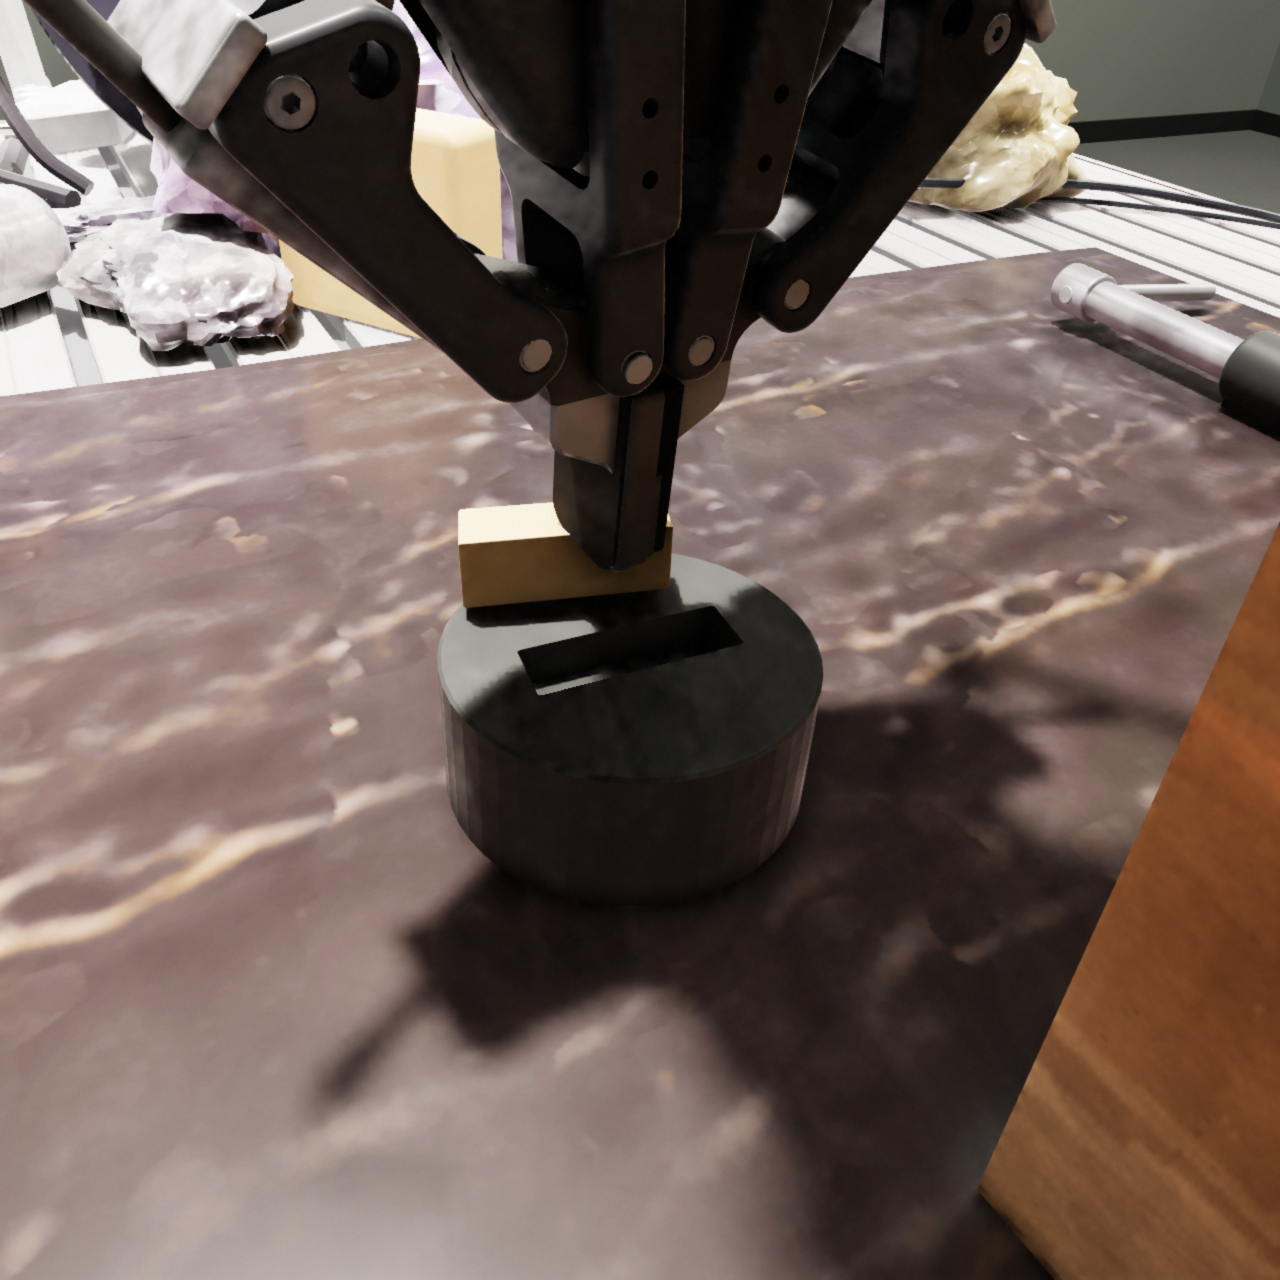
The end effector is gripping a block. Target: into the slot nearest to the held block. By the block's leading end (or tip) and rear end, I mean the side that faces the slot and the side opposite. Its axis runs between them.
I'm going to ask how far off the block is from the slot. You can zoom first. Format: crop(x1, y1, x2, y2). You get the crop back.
crop(260, 340, 810, 890)
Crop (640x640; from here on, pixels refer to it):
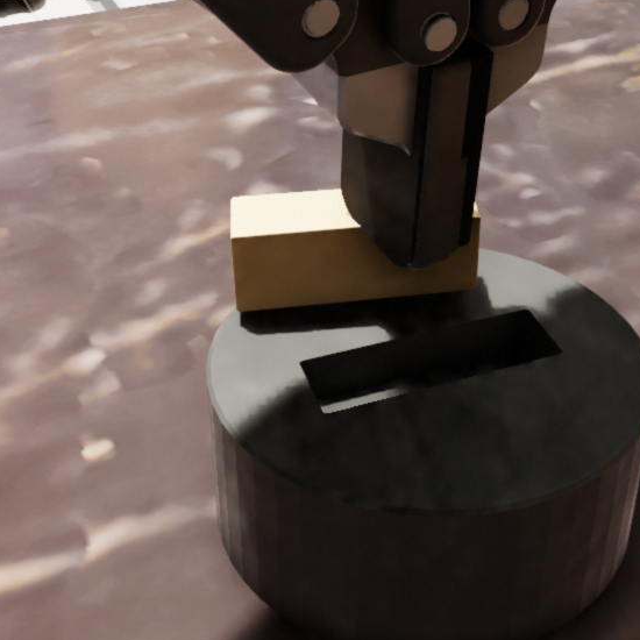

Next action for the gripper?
Turn the block 14° anticlockwise, as seen from its rear end. Shift the block 1.3 cm to the right and 1.8 cm nearer to the camera. Then push it straight in.
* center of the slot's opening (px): (432, 358)
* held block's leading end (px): (355, 280)
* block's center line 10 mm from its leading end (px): (354, 231)
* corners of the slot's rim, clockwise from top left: (293, 362), (527, 308), (567, 353), (324, 414)
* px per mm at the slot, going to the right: 6.1
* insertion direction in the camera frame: [-0.05, 0.80, 0.59]
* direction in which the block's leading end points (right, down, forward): [-0.03, 0.80, 0.60]
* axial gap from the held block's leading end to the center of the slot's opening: 0.3 cm
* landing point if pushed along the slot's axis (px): (354, 295)
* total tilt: 1°
